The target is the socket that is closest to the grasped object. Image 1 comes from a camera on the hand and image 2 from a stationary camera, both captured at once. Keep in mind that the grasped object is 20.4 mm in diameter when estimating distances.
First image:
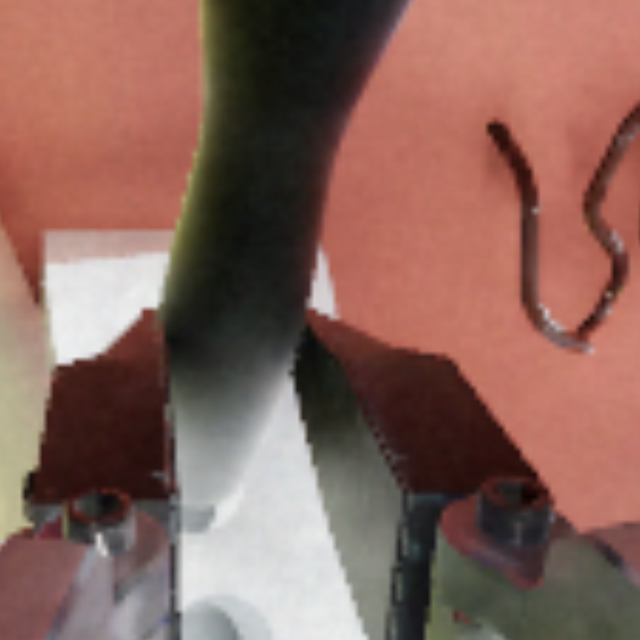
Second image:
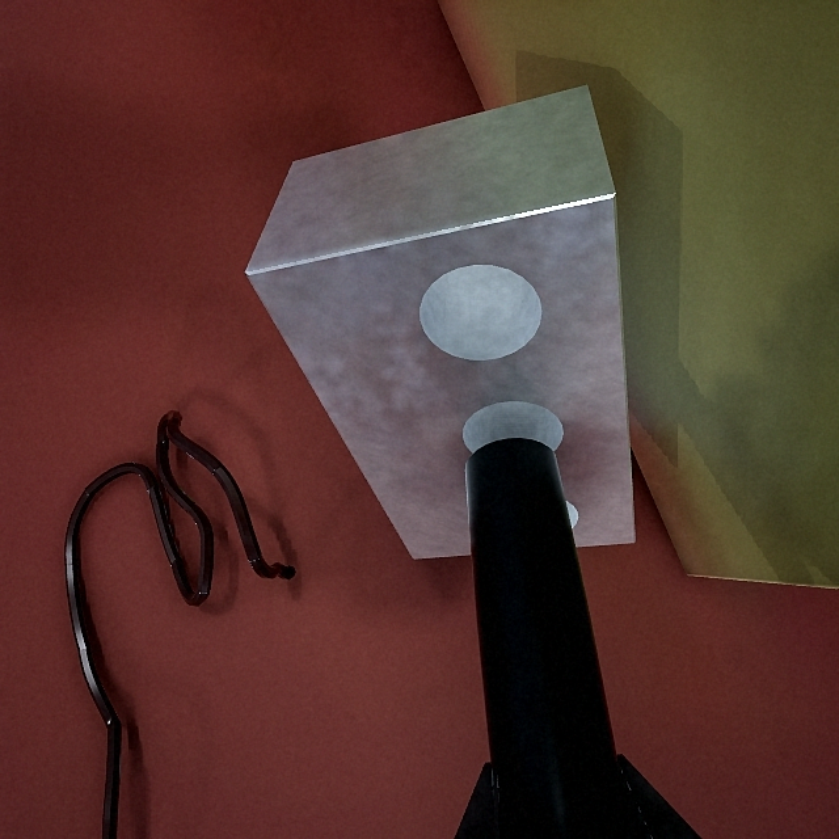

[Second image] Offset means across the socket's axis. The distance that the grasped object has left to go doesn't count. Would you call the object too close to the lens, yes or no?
No

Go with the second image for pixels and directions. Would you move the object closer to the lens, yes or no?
Yes

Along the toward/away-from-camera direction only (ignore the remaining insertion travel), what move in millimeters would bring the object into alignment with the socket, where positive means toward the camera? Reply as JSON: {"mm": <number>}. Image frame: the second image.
{"mm": 3.0}

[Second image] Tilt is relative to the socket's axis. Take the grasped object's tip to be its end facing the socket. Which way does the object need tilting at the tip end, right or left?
Right

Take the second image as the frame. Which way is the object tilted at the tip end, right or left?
Left

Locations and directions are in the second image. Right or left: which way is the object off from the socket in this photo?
It's off to the left.

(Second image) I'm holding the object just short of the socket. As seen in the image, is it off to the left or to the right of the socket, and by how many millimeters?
To the left, 0.7 mm

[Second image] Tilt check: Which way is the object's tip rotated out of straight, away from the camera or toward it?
The tip is rotated 5° toward the camera.
